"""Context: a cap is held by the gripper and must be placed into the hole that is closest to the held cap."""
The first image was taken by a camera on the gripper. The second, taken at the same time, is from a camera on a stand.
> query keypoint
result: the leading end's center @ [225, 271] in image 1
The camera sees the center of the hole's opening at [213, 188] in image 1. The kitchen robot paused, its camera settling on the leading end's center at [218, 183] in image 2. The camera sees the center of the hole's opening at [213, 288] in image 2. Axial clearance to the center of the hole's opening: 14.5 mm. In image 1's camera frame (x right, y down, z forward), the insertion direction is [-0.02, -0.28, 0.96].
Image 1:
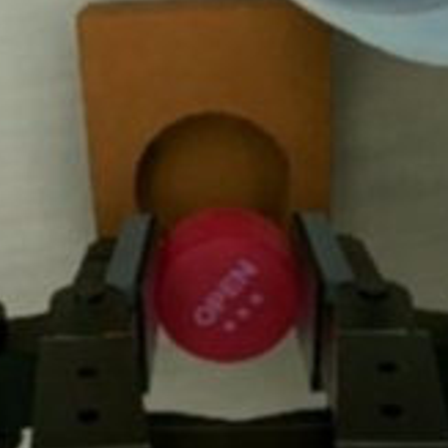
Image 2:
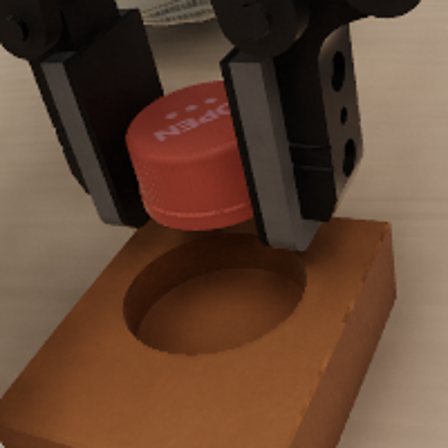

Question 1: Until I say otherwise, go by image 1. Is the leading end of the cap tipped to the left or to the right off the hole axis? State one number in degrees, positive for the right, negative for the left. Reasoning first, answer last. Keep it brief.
Leading end at [225, 271]
10 mm back along its center line: [226, 292]
If it were straight, that would be at [227, 294]
The difference has a component of 0.5 px to the left
At about 5.1 px/mm, that's 0.5 / 5.1 = 0.1 mm
Its rear end leans asin(0.1 / 10) = 1° that way, so its leading end points to the right
So: 1

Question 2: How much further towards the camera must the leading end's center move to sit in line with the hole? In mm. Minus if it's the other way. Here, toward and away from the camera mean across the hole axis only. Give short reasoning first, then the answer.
Image 1: leading end at [225, 271], hole at [213, 188]
Image 2: leading end at [218, 183], hole at [213, 288]
Let g be the gap along the axis, d the offset away from image 1's camera, and s the offset to the right in image 1
s ≈ 1.7 mm
In image 1 it looks 17.6 mm out along the axis: 0.36 g + 0.93 d - 0.01 s = 17.6
In image 2 it looks 18.8 mm out along the axis: 0.8 g + 0.5 d + 0.34 s = 18.8
Solving: g = 14.4 mm, d = 13.4 mm
So: 13.4

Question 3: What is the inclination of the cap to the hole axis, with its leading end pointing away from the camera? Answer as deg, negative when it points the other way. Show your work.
If it were straight, the cap would be seen about 28° from end-on
It's seen about 25° from end-on
Its rear end leans 28 - 25 = 3° nearer to the camera, so its leading end points further from the camera
So: 3
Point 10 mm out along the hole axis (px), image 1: [213, 205]
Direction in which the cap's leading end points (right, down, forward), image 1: [-0.01, -0.23, 0.97]
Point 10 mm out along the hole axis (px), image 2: [201, 245]
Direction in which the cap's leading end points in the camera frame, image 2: [0.15, 0.74, 0.65]
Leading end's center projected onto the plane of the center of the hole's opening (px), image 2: [233, 244]
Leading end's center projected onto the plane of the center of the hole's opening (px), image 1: [223, 242]
